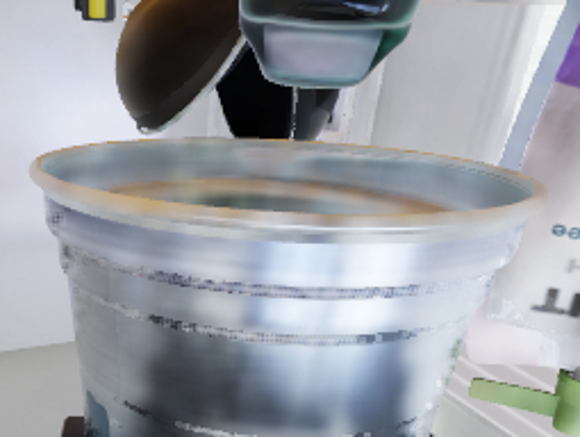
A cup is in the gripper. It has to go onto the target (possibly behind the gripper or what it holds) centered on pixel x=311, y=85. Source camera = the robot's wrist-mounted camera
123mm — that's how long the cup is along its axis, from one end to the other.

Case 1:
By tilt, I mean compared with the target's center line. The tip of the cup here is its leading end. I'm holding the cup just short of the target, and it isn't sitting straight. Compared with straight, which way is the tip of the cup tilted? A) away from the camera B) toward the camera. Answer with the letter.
A

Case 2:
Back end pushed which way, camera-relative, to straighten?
Away from the camera.

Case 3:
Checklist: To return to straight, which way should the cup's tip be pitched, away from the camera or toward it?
The tip should be pitched 3° toward the camera.

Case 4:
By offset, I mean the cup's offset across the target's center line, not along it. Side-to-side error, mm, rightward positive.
-5 mm

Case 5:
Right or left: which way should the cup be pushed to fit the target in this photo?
It should be pushed to the right.

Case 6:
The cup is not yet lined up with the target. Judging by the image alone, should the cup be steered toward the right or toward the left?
Toward the right
